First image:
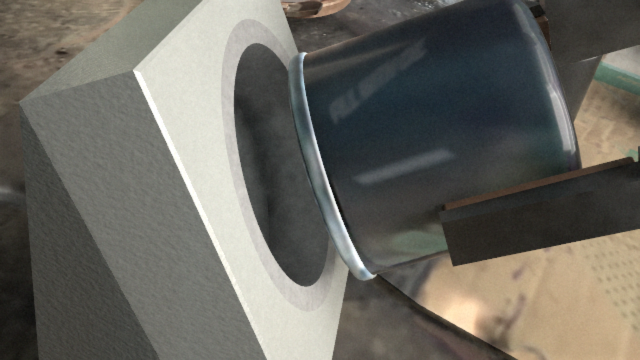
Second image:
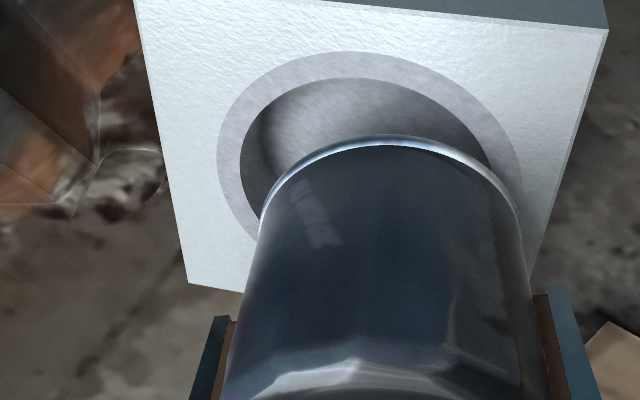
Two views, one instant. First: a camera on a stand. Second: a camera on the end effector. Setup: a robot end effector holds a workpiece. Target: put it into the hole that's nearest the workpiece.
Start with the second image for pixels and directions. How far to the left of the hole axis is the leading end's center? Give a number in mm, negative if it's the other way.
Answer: -9.5

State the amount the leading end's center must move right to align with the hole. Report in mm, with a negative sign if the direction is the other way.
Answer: -9.5

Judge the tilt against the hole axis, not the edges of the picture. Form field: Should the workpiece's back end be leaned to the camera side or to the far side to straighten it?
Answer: The back end should be leaned 2.6° to the far side.

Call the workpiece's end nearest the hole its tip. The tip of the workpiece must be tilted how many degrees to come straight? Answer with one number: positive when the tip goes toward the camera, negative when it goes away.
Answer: +2.6°

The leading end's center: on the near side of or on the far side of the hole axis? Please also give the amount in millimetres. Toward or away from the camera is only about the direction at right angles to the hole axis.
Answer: 7.2 mm to the far side

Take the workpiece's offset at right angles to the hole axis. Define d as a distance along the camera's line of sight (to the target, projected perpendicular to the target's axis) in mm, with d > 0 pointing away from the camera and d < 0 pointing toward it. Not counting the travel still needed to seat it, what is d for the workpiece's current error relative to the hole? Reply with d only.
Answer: 7.2

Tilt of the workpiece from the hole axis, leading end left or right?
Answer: Left

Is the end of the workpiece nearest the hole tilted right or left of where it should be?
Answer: left

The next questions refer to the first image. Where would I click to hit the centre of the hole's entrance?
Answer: [287, 164]

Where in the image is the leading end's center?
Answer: [325, 169]

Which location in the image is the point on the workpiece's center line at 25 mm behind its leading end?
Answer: [408, 143]

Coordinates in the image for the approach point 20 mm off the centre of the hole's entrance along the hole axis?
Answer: [356, 148]

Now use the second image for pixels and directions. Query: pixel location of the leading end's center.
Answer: [387, 237]

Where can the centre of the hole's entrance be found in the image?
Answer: [362, 191]

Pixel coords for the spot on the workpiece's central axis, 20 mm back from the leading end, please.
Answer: [385, 293]

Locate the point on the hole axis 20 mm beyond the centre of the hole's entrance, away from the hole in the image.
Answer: [347, 242]

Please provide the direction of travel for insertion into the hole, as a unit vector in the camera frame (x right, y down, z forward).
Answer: [0.23, -0.64, 0.74]

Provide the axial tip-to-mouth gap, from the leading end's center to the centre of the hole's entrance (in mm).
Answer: 7.3

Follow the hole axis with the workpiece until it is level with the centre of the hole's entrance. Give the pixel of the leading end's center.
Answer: [391, 218]

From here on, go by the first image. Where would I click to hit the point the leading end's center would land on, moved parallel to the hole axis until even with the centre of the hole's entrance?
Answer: [302, 174]
